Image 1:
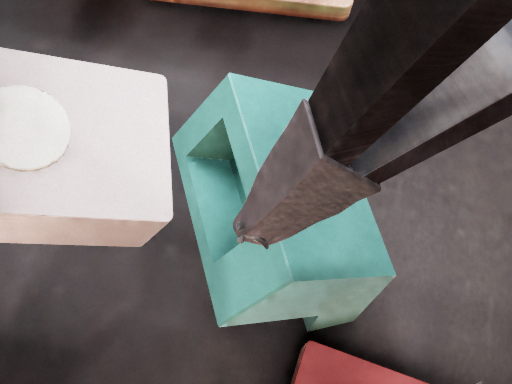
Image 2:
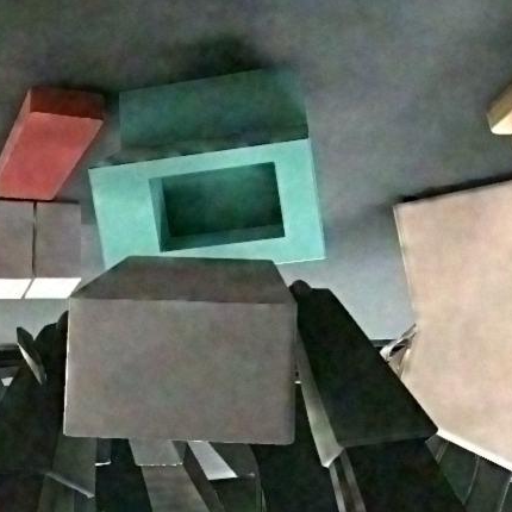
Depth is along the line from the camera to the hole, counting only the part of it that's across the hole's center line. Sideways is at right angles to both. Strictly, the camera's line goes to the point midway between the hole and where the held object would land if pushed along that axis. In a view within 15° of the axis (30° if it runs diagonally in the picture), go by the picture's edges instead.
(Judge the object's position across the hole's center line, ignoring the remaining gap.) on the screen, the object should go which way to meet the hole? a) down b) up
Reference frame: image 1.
a
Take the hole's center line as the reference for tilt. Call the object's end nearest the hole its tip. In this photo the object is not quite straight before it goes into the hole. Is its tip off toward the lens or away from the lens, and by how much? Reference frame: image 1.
Toward the lens, 11.8°
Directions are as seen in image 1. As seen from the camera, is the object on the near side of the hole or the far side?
near
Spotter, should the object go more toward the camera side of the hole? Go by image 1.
No
